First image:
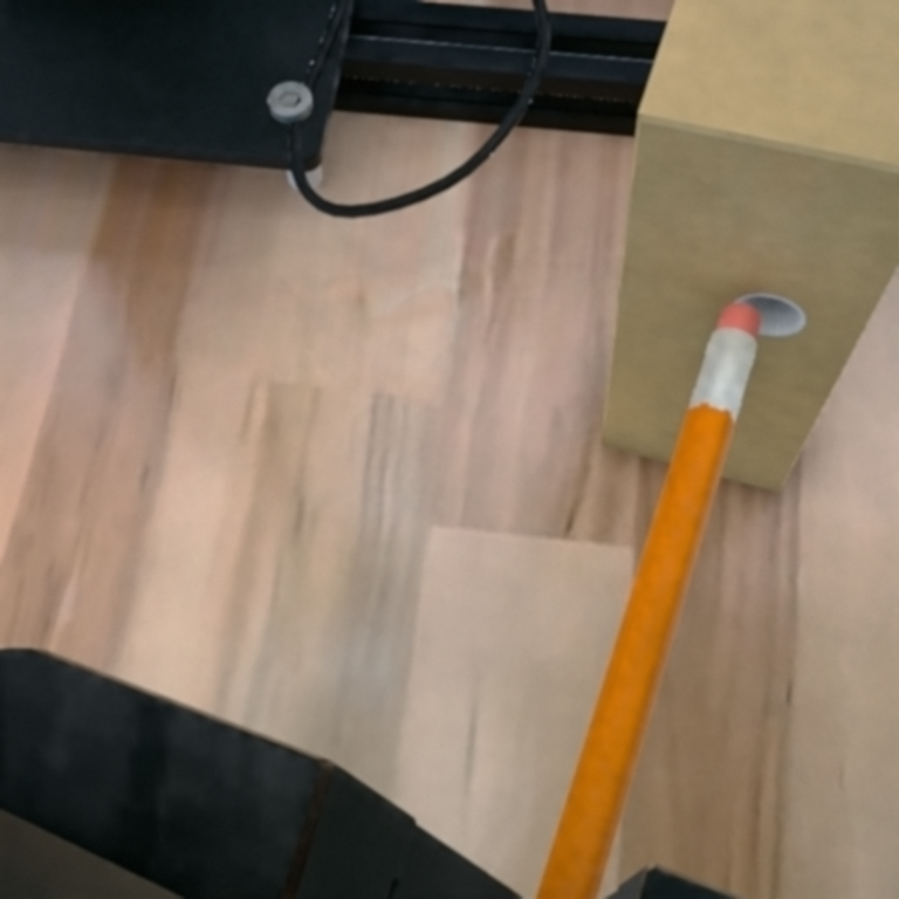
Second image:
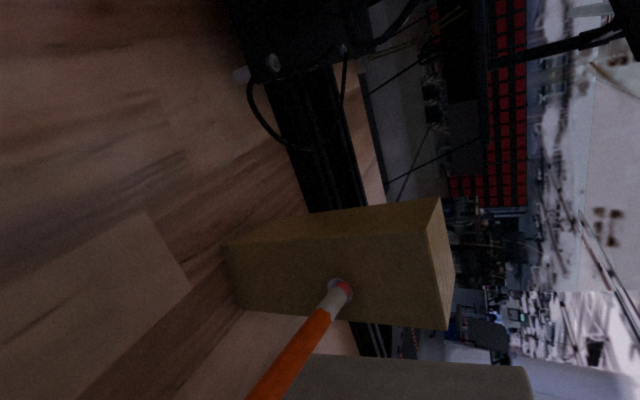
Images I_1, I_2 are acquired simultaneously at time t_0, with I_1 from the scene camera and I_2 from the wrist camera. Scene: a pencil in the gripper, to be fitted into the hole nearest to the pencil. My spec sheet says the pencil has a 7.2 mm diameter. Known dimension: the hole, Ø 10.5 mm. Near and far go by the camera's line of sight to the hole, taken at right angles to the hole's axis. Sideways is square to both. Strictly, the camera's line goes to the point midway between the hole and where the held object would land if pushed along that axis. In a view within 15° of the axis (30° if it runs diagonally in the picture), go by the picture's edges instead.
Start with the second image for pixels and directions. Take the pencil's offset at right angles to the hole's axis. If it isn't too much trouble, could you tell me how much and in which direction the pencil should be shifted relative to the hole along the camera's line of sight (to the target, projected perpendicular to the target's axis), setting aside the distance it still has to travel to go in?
6.2 mm away from the camera
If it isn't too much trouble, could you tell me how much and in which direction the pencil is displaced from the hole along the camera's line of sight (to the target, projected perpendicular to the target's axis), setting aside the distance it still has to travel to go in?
6.2 mm toward the camera
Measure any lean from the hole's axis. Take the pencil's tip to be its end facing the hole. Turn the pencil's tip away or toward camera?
toward
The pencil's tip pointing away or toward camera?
away
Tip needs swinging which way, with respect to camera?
Toward the camera.
